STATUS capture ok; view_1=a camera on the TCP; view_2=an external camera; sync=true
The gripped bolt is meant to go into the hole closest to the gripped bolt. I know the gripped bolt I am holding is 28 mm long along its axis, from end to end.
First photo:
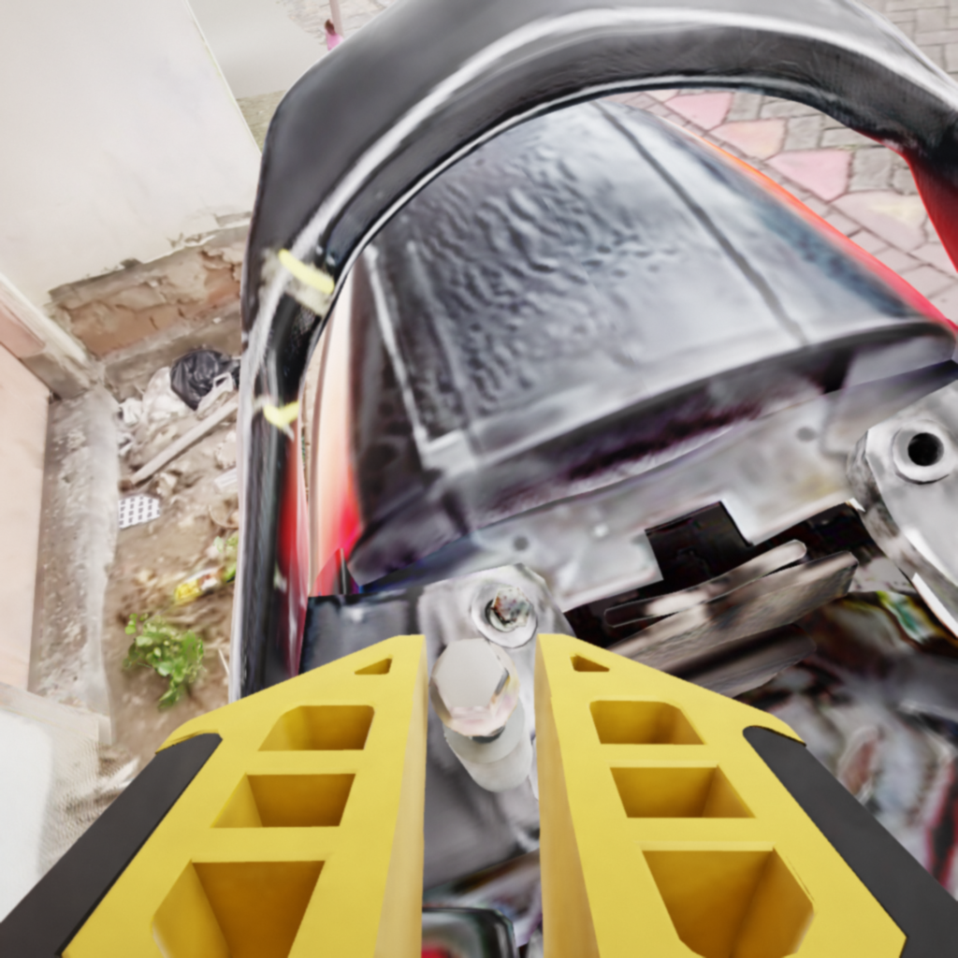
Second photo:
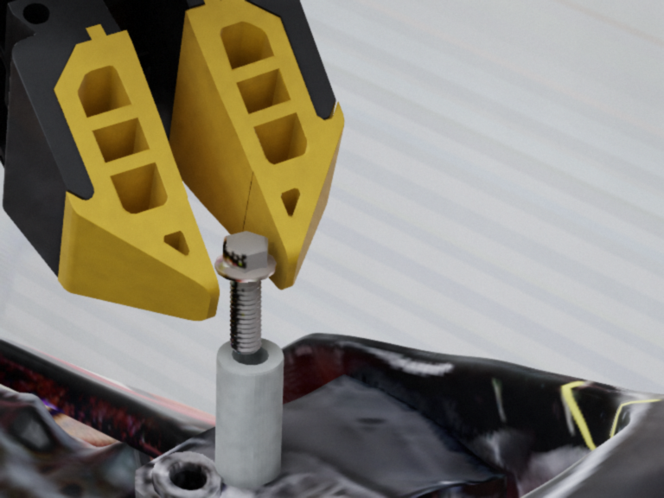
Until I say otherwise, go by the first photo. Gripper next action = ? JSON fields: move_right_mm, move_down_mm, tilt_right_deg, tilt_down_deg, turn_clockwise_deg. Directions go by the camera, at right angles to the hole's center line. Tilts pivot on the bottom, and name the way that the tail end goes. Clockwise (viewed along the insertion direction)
{"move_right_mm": -1.1, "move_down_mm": -0.1, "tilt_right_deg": -1, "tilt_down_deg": -3, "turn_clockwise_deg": 0}

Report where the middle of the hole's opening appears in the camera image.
(483, 718)

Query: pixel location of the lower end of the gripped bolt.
(488, 716)

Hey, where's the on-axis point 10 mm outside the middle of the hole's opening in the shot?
(477, 703)

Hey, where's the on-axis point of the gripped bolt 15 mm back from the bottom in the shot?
(479, 696)

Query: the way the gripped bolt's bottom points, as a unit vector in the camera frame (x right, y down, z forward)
[0.10, 0.53, 0.84]

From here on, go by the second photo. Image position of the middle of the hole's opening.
(250, 354)

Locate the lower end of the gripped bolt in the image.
(245, 348)

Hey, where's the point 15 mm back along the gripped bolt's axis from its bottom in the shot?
(244, 290)

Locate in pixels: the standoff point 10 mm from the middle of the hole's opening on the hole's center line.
(251, 317)

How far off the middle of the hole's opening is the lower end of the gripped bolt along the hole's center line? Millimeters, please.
2.0 mm

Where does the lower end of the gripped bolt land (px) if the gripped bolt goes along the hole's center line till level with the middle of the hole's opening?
(245, 355)

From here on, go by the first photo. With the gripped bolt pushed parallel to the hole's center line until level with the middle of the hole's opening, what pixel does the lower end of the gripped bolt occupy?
(489, 718)
